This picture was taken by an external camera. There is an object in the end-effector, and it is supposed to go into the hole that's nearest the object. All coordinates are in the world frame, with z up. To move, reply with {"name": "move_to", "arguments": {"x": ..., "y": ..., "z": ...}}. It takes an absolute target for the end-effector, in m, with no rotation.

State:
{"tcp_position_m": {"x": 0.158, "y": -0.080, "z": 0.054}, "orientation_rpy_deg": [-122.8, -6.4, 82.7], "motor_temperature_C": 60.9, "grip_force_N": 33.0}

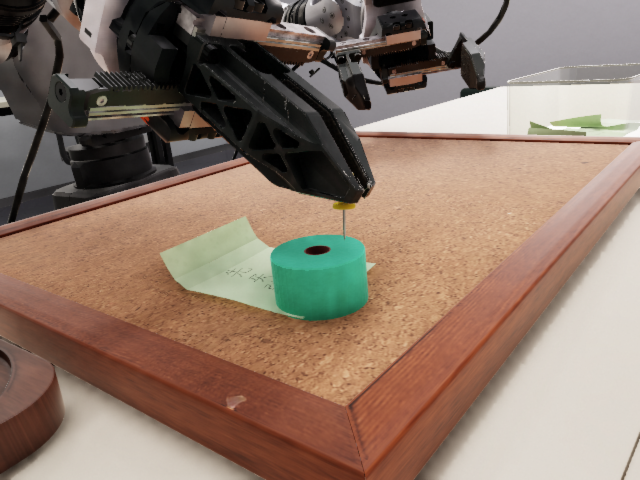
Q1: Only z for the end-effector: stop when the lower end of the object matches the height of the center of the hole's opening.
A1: {"name": "move_to", "arguments": {"x": 0.158, "y": -0.080, "z": 0.051}}
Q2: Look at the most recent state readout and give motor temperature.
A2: 60.9 C
